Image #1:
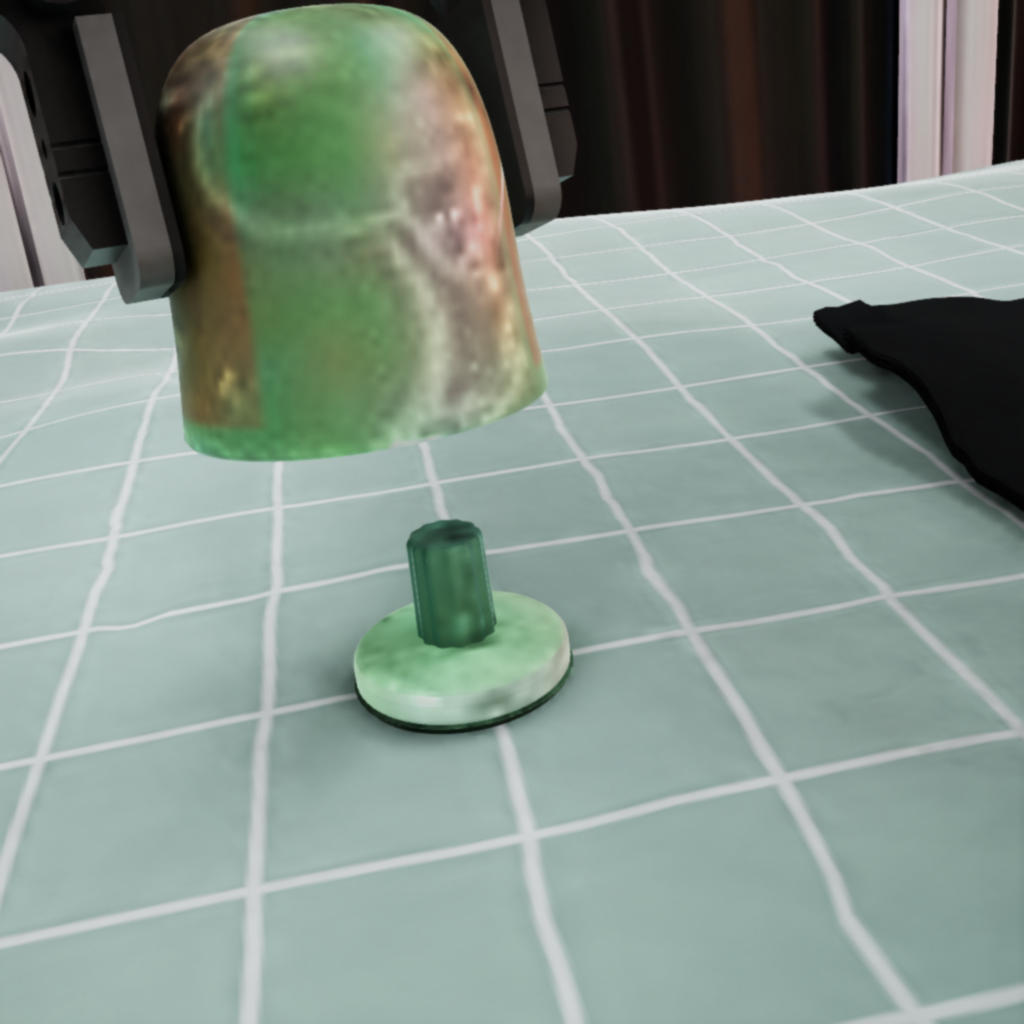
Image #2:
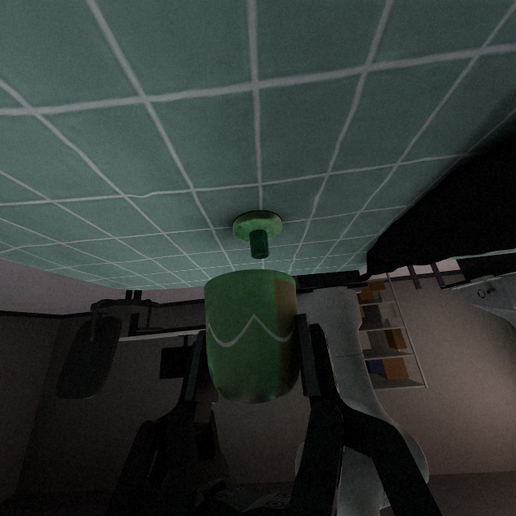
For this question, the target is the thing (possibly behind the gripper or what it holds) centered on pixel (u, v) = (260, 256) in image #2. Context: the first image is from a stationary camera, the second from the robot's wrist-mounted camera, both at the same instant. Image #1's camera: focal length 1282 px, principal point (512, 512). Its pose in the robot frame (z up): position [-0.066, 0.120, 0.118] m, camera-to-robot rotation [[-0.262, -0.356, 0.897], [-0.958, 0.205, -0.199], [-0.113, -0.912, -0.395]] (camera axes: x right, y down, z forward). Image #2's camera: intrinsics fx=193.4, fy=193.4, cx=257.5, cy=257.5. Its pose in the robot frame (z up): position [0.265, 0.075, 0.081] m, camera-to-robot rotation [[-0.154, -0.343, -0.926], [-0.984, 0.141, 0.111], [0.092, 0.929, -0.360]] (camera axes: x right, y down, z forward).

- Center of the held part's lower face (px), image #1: (369, 411)
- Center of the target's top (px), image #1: (442, 532)
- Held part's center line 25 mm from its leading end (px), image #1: (344, 260)
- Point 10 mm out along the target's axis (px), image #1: (434, 479)
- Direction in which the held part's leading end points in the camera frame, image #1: [0.13, 0.95, 0.30]
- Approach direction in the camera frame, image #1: [0.11, 0.91, 0.40]
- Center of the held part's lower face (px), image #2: (250, 286)
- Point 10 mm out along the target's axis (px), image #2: (261, 269)
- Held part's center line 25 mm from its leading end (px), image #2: (253, 325)
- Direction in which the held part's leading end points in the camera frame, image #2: [-0.09, -0.89, 0.45]
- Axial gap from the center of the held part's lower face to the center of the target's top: 22 mm
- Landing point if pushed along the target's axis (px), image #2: (247, 256)
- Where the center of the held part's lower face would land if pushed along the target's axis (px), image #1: (389, 533)

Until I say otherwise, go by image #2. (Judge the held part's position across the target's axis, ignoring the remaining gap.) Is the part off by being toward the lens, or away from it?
Toward the lens, 3 mm.

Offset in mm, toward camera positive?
3 mm

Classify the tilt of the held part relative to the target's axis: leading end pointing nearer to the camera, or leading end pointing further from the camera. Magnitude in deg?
6° further

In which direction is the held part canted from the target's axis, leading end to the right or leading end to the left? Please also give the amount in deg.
0°
